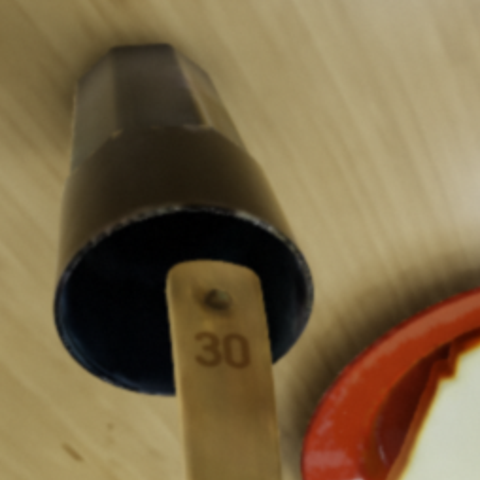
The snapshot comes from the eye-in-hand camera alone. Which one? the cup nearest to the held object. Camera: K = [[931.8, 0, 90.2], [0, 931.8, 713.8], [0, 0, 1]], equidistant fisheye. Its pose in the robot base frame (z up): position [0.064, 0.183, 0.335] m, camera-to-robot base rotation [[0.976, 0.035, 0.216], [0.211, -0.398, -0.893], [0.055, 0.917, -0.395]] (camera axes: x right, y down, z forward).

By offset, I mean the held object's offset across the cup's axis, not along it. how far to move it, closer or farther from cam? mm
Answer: farther, 23.6 mm
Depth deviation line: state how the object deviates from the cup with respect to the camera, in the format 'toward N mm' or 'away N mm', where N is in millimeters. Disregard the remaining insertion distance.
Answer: toward 23.6 mm
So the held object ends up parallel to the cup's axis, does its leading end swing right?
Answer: No
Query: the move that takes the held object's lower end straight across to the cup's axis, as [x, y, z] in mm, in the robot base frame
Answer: [2.0, -25.2, 0.0]
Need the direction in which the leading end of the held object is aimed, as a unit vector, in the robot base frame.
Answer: [0.05, 0.08, -1.00]
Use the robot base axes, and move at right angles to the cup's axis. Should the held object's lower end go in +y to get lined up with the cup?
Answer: No
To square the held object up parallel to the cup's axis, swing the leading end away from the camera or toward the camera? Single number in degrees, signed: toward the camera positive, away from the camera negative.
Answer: -2.9
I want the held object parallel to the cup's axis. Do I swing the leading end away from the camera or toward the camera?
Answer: Away
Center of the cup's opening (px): (185, 310)
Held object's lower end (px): (209, 269)
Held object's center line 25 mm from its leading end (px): (216, 336)
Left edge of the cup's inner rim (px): (63, 333)
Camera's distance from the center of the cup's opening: 28.1 cm
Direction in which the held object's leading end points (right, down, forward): [0.01, -0.94, 0.33]
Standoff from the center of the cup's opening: 11.1 mm
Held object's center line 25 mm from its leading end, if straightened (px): (223, 331)
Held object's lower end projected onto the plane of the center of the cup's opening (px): (204, 244)
